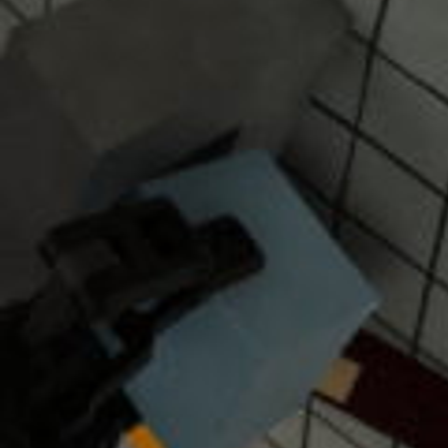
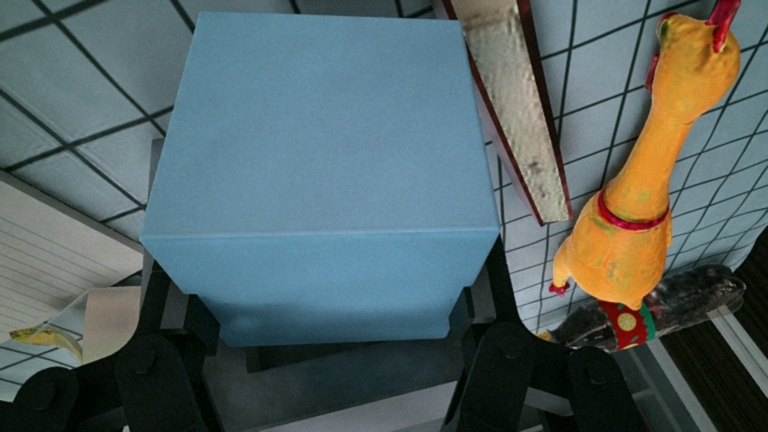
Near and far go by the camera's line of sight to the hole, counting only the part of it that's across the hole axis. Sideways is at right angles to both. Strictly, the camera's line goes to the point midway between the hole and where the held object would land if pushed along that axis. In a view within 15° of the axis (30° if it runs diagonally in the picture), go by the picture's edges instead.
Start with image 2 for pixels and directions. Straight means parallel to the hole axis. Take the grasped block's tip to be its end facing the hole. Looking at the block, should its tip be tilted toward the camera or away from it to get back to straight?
toward
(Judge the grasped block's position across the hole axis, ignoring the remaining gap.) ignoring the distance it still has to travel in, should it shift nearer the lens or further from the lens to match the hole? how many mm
nearer the lens, 1 mm
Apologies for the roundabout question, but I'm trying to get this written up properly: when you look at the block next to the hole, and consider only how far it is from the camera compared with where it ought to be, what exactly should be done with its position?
Move it closer to the camera
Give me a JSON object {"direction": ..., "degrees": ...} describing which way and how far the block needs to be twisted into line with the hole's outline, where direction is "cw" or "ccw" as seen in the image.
{"direction": "ccw", "degrees": 11.4}
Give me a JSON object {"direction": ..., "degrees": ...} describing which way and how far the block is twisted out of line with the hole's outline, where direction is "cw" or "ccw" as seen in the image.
{"direction": "cw", "degrees": 11.4}
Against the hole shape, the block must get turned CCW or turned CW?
CCW
